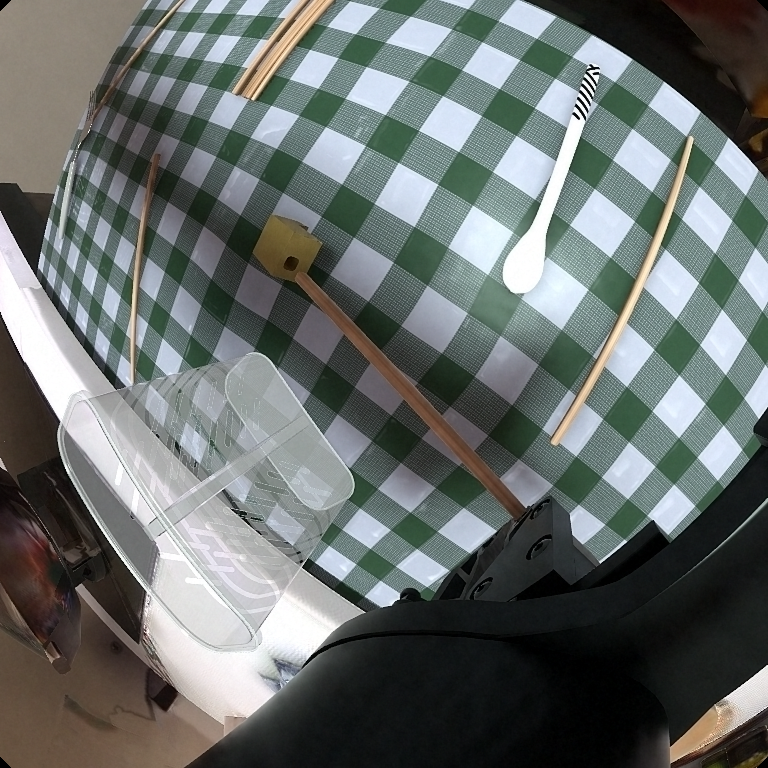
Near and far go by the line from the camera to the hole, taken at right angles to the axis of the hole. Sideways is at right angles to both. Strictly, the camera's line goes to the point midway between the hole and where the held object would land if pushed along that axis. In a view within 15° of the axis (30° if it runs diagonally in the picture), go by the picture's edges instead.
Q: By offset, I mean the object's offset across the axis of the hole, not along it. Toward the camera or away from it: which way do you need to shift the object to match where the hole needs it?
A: Away
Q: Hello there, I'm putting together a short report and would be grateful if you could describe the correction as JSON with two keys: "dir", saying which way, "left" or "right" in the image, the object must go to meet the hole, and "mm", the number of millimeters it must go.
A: {"dir": "right", "mm": 1.4}
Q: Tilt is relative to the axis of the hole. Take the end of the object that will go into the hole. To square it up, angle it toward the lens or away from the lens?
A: Away from the lens
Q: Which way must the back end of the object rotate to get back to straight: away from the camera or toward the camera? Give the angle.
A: Toward the camera, 12°
